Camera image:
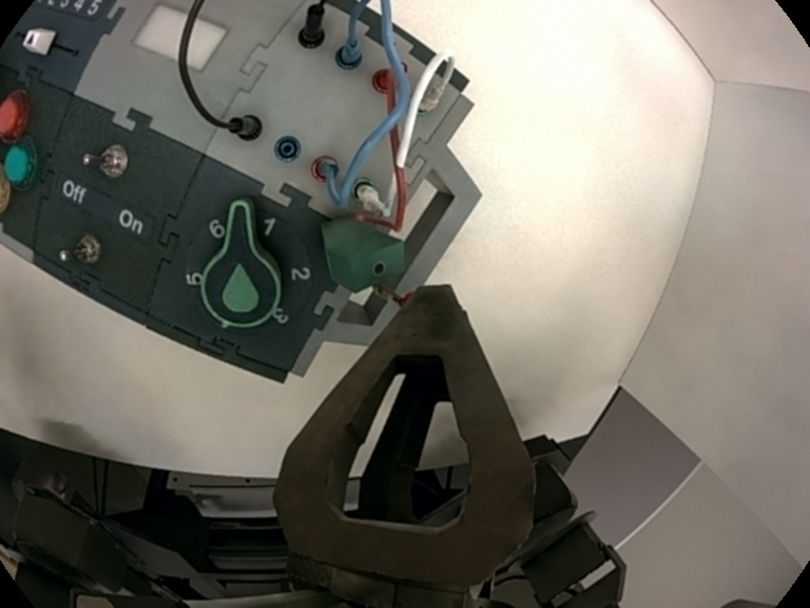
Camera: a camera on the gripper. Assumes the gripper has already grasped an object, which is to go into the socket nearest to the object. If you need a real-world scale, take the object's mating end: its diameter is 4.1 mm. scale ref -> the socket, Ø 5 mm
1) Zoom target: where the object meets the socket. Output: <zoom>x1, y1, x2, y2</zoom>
<zoom>340, 230, 450, 340</zoom>
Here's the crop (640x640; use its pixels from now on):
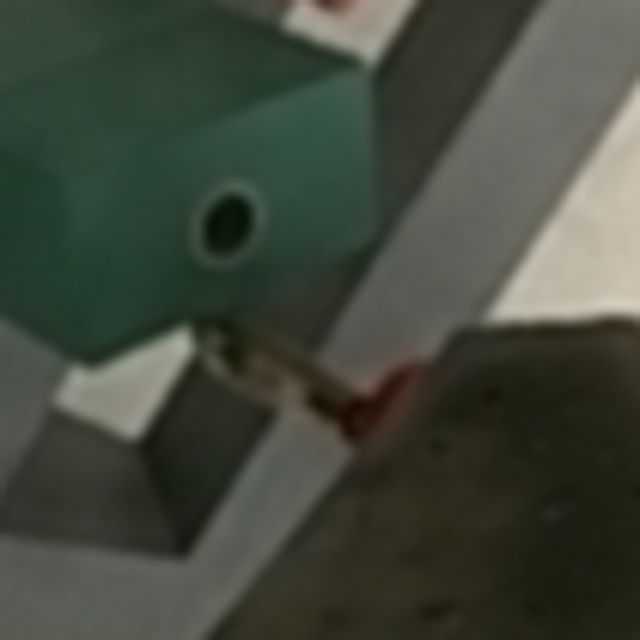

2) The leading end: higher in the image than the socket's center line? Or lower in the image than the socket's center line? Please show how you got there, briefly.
Leading end at (201, 329), socket at (227, 226)
Gap along the axis ≈ 2.2 mm
Pushed straight in, it lands at (180, 318)
Its miss has a component of 103.9 px down in the image
Scale that way ≈ 15.05 px/mm
Offset = 103.9 / 15.05 = 6.9 mm
Answer: Lower

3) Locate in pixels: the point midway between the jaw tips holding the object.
(561, 510)

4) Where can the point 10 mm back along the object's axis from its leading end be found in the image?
(303, 390)

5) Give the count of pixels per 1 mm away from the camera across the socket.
10.7

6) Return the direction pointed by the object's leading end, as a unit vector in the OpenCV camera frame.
[-0.70, -0.41, 0.58]

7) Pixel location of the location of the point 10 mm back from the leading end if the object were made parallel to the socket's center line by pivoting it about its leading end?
(299, 385)
